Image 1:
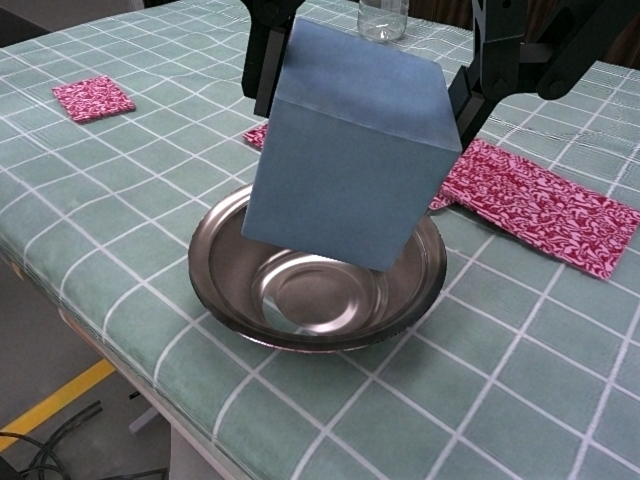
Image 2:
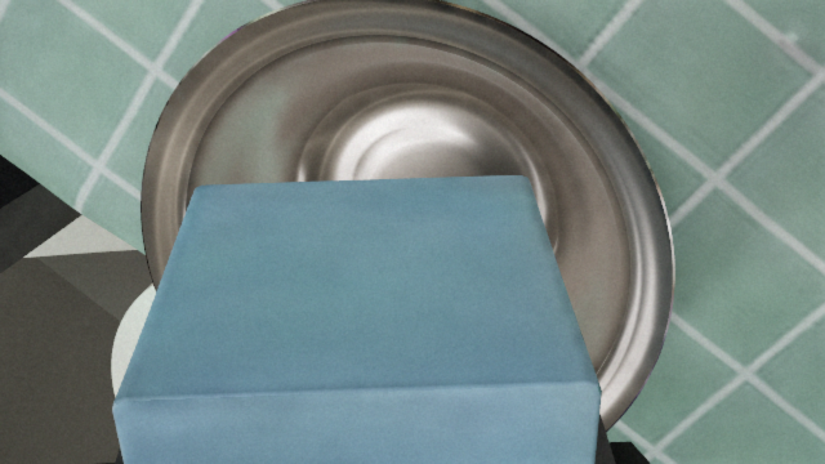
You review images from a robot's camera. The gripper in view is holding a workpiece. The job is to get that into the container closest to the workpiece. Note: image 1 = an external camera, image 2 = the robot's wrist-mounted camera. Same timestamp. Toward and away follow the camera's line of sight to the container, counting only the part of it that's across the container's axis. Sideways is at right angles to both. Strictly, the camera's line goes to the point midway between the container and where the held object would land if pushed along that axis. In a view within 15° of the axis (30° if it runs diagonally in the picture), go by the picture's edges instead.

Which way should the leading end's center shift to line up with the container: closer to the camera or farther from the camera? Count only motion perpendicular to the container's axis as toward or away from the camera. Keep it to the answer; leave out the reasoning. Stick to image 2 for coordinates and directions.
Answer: farther
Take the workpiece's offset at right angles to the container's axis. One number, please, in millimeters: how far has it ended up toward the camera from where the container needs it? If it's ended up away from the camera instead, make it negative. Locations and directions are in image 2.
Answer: +1.5 mm
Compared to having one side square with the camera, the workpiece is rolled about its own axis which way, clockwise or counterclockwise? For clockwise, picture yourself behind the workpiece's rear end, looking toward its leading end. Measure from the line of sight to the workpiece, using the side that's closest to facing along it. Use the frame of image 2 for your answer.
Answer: counterclockwise
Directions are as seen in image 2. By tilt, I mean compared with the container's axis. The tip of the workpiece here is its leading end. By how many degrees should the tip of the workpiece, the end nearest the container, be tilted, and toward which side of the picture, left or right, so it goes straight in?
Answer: 15° to the right
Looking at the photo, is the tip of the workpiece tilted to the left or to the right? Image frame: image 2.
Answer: To the left.
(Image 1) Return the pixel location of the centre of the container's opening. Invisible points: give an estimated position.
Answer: (317, 243)
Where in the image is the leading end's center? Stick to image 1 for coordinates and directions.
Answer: (321, 203)
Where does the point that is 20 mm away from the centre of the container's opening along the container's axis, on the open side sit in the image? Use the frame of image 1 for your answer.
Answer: (317, 214)
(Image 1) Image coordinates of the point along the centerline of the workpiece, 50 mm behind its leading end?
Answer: (354, 117)
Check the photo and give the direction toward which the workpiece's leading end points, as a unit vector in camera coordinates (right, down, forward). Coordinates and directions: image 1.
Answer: [-0.28, 0.66, 0.69]
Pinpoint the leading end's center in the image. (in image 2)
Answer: (368, 323)
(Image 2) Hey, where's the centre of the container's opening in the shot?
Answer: (390, 272)
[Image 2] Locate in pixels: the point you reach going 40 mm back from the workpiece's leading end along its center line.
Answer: (366, 446)
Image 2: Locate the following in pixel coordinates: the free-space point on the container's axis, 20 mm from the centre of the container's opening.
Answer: (368, 312)
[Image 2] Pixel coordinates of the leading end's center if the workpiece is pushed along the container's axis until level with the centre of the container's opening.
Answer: (397, 270)
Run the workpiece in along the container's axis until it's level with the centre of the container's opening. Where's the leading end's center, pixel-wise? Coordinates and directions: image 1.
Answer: (320, 242)
